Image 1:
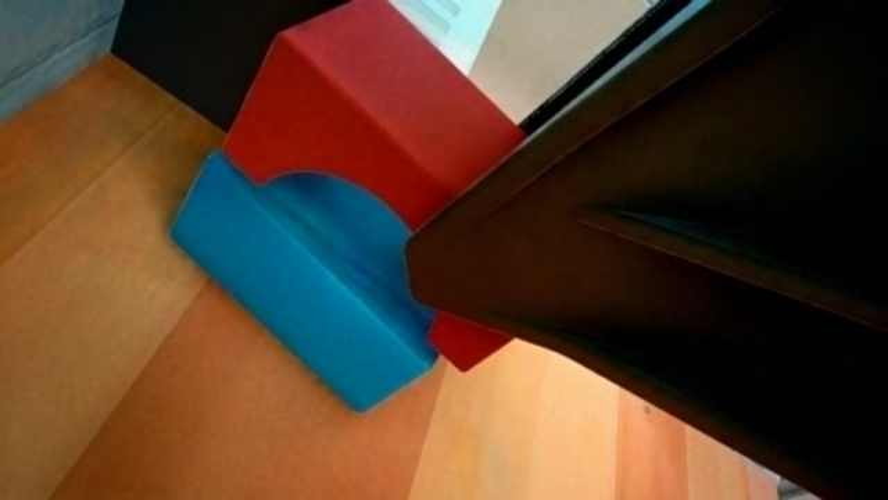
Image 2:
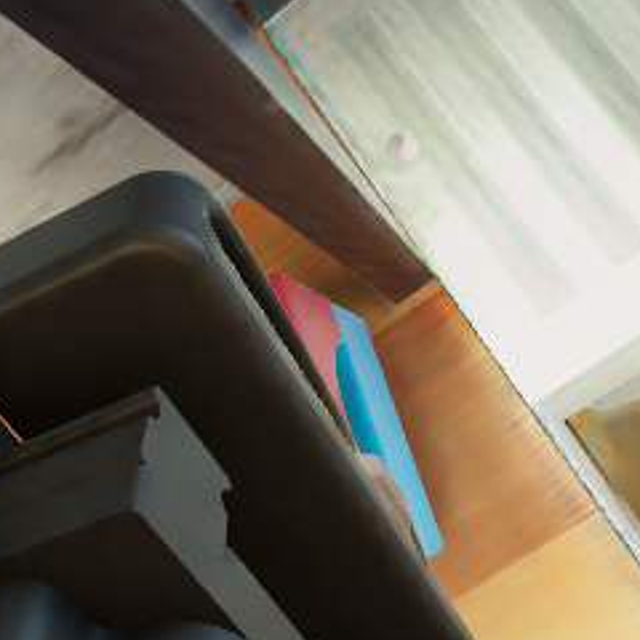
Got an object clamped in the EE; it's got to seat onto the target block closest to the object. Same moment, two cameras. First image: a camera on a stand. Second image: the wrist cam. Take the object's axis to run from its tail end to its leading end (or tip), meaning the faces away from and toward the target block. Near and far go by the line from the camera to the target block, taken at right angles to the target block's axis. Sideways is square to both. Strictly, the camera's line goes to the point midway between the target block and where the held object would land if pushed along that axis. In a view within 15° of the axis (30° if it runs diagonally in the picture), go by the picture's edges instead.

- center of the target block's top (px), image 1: (364, 224)
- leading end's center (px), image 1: (383, 225)
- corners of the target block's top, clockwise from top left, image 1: (207, 153), (304, 98), (490, 281), (433, 369)
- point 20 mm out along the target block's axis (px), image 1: (418, 165)
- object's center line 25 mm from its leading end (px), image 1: (452, 148)
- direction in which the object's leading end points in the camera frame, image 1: [-0.55, 0.51, 0.67]
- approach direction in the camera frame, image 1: [-0.56, 0.50, 0.65]
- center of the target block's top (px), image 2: (305, 450)
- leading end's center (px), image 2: (311, 461)
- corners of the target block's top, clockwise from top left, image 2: (203, 349), (326, 297), (419, 562), (283, 605)
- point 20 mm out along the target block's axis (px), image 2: (271, 448)
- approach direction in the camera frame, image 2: [0.36, 0.09, 0.93]
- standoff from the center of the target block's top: 0.0022 m
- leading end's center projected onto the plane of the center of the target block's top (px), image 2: (315, 461)
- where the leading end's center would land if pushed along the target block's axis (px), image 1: (377, 231)
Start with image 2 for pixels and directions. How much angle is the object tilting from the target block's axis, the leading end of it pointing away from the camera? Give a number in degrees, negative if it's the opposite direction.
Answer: -1
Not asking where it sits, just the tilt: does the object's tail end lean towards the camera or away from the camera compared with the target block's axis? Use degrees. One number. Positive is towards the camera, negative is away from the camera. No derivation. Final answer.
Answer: -1
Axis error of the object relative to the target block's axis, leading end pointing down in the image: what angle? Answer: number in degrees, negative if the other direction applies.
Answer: +1
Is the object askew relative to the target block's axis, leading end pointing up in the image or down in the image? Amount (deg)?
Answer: down, 1 deg
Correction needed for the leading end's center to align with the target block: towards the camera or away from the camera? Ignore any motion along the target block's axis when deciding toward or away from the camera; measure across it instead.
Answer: away
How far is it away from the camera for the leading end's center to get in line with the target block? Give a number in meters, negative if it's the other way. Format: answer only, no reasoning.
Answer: +0.0022
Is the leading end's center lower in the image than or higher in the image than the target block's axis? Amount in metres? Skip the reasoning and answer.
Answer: lower, 0.0022 m
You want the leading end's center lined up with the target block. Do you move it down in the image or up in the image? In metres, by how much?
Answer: up, 0.0022 m
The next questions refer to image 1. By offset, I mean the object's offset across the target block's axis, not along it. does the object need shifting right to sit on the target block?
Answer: no
